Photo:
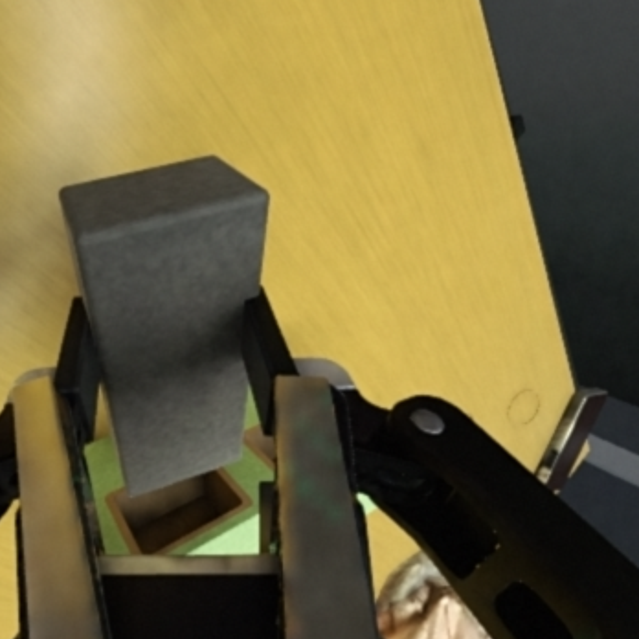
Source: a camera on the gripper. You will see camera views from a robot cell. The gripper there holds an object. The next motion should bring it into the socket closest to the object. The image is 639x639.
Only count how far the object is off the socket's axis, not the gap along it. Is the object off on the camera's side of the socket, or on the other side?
the other side

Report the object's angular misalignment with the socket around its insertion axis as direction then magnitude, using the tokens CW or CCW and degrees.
CW 11

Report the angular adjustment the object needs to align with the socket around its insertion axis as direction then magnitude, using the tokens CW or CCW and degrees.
CCW 11

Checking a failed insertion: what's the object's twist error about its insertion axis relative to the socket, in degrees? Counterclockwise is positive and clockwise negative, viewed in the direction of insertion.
-11°

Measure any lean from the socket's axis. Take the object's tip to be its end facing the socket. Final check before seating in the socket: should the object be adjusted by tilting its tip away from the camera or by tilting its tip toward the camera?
It should be adjusted by tilting its tip 15° toward the camera.

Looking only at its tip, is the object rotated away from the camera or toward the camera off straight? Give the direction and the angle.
Away from the camera, 15°

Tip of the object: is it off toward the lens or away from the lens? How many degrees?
Away from the lens, 15°
